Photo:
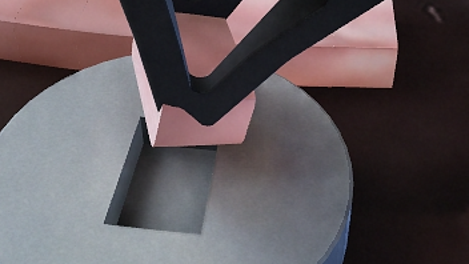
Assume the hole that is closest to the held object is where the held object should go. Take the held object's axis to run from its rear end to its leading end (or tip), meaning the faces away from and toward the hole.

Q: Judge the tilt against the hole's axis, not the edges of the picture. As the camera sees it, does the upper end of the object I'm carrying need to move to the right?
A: No
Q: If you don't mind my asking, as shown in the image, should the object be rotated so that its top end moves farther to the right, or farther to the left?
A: Its top end should move 13° farther to the left.
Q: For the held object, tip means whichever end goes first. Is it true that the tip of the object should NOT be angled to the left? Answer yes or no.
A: yes
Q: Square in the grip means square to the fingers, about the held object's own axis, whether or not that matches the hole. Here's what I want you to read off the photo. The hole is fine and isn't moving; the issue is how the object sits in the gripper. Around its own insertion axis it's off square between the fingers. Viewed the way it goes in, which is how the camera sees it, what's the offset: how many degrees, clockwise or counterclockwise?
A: 9 degrees counterclockwise
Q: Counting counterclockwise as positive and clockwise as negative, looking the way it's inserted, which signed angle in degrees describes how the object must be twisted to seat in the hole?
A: -23°
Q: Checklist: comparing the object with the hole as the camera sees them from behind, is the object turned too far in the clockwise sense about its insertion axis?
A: No
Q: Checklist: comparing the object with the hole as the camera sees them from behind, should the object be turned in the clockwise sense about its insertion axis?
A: Yes
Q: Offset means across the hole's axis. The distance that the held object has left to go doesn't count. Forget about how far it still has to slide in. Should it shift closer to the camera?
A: Yes
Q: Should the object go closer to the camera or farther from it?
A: Closer
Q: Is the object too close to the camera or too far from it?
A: Too far
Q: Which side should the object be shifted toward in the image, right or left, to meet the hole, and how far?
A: Left, 6.0 mm
